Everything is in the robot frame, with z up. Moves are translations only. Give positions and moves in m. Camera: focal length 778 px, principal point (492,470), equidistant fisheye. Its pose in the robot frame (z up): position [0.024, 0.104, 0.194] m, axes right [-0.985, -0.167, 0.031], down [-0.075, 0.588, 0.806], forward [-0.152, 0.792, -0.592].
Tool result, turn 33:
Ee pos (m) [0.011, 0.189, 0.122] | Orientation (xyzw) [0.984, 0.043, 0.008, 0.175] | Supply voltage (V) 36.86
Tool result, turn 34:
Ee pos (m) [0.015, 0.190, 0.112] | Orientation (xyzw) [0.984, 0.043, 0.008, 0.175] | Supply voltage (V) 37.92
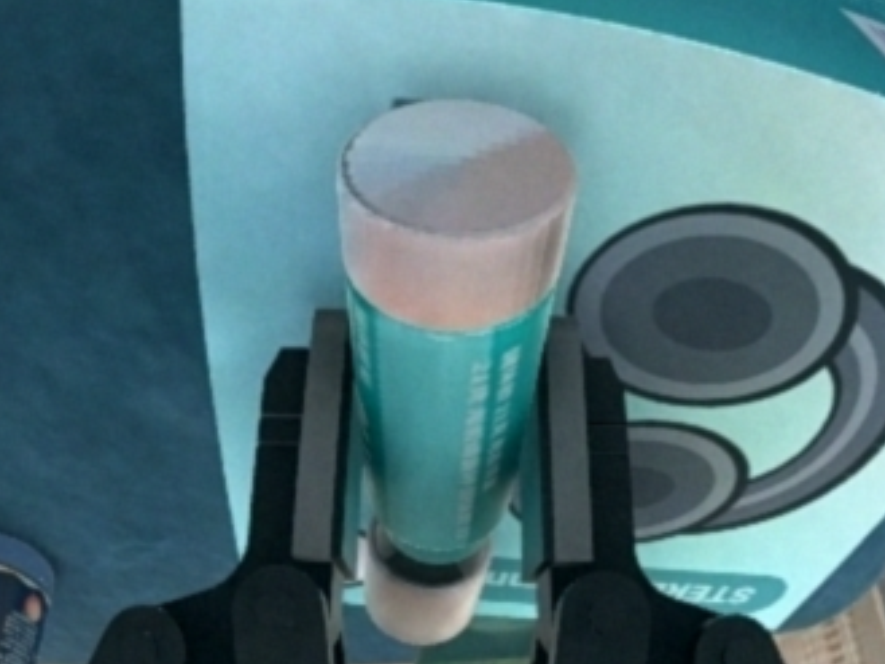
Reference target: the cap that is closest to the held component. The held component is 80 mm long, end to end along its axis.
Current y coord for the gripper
0.190 m
